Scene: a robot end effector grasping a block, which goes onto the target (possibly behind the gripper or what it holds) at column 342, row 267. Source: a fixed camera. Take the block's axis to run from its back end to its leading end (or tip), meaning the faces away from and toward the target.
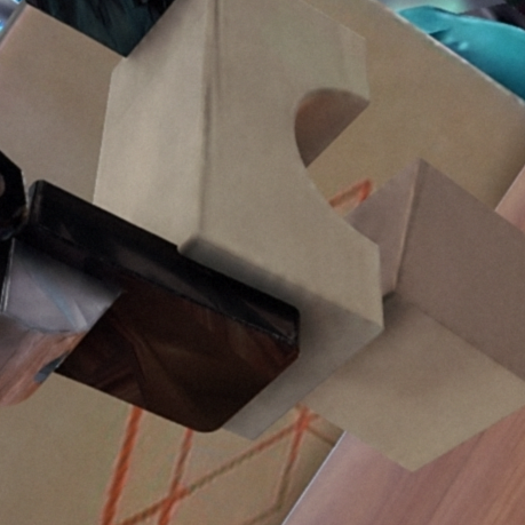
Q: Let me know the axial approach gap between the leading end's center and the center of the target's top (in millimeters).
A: 7.9

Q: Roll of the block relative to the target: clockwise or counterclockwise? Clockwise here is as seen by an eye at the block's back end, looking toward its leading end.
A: Counterclockwise

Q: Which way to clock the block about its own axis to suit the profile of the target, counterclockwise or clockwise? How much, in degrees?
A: 7° clockwise

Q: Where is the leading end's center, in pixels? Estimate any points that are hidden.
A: [314, 228]

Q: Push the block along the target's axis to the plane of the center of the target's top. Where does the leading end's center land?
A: [356, 256]

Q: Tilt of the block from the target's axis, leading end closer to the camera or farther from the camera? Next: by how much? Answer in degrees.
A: 7° farther

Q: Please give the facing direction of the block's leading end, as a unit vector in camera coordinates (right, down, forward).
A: [0.78, 0.41, 0.47]

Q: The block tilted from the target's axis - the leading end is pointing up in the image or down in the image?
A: Up

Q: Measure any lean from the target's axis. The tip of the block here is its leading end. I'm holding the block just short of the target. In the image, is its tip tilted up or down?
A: Up

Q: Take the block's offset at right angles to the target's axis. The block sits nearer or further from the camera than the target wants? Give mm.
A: Nearer, 2.3 mm.

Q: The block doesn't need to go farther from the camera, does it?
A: Yes, it does.

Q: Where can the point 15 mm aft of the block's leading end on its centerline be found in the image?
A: [229, 183]
